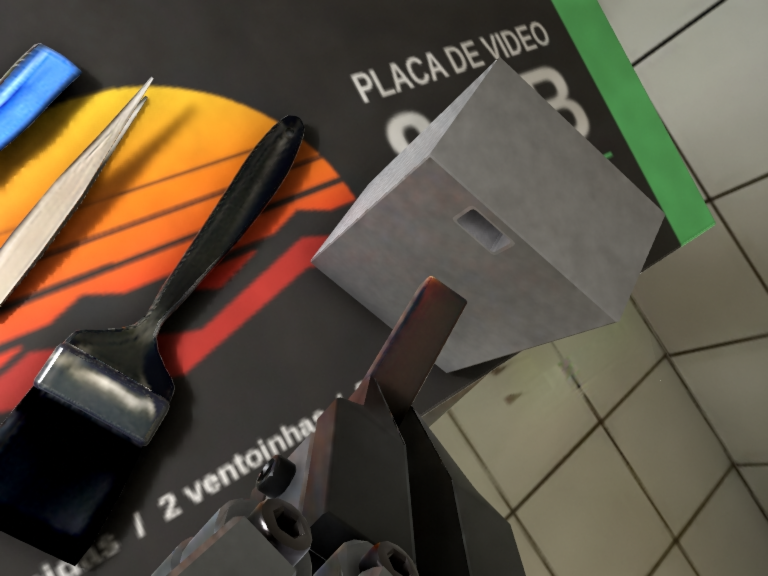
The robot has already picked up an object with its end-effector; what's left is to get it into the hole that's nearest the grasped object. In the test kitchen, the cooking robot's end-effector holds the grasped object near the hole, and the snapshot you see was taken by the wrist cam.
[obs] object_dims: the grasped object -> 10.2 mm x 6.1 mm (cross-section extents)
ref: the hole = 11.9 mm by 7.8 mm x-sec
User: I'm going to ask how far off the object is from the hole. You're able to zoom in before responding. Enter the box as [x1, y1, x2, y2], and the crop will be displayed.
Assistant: [310, 150, 570, 410]
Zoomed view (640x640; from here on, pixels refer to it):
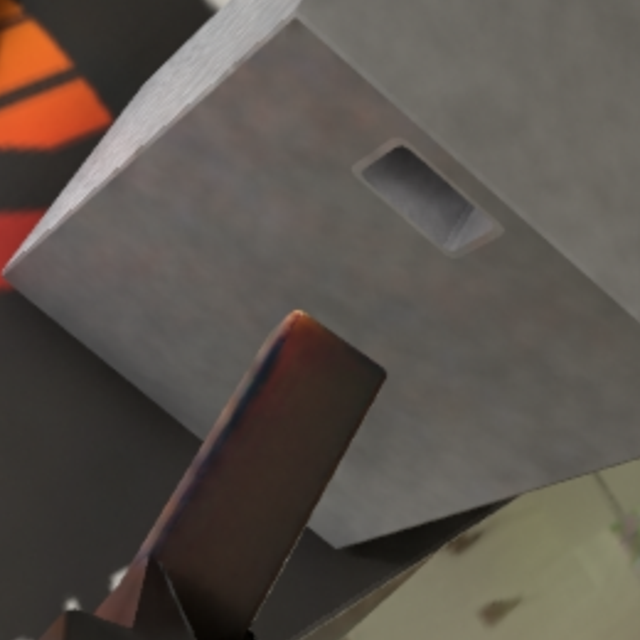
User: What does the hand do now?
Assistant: Twist the object 7 degrees clockwise, as seen from its rear end. Then guide it straight in.
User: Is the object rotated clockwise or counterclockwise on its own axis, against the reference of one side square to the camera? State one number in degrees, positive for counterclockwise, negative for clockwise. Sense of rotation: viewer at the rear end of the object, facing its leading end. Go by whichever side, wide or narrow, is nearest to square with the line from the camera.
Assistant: -11
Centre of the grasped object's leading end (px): (331, 349)
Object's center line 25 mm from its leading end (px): (197, 581)
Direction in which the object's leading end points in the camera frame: [0.47, -0.75, 0.47]
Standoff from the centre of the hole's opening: 18.8 mm
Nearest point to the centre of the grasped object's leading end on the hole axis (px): (335, 349)
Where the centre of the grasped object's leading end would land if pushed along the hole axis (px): (422, 199)
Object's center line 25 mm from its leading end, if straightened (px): (192, 577)
